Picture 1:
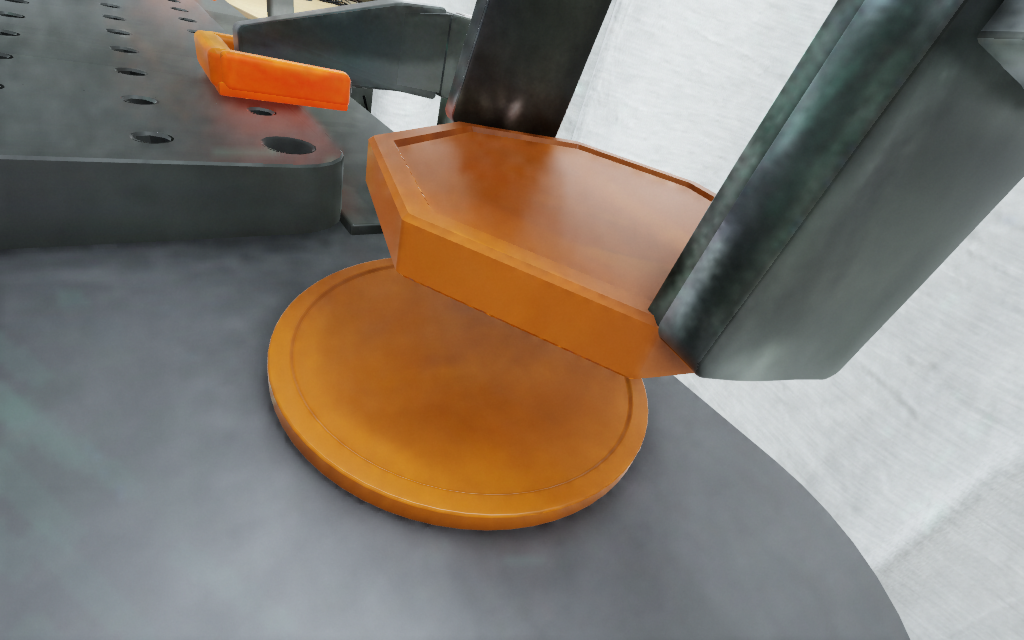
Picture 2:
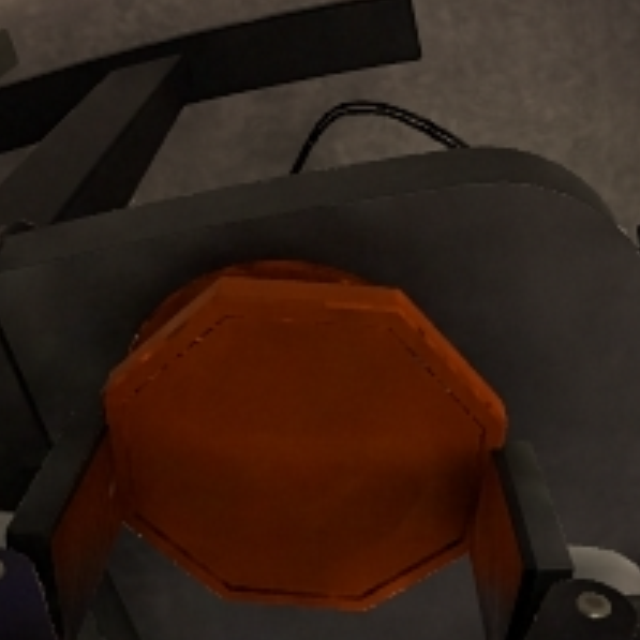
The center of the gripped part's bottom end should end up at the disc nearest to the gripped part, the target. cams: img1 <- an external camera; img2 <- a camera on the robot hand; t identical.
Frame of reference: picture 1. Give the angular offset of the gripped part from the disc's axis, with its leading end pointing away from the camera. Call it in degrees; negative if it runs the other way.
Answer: -1
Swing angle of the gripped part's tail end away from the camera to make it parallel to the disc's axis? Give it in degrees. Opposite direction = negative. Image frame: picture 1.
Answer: -1
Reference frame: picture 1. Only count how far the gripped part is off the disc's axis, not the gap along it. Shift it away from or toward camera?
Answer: Toward
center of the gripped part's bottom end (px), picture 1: [585, 235]
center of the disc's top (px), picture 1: [473, 346]
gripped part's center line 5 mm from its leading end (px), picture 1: [596, 205]
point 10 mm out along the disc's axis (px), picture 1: [485, 300]
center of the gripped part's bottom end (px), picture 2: [302, 449]
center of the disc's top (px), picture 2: [283, 419]
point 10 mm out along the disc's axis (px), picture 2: [280, 449]
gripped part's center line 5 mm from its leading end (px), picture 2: [301, 467]
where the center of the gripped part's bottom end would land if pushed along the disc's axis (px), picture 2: [307, 370]
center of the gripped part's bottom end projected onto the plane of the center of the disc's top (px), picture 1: [540, 358]
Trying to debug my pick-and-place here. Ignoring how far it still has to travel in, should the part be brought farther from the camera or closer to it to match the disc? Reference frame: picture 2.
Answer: Farther
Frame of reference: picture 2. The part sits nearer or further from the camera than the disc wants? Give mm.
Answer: Nearer, 12 mm.
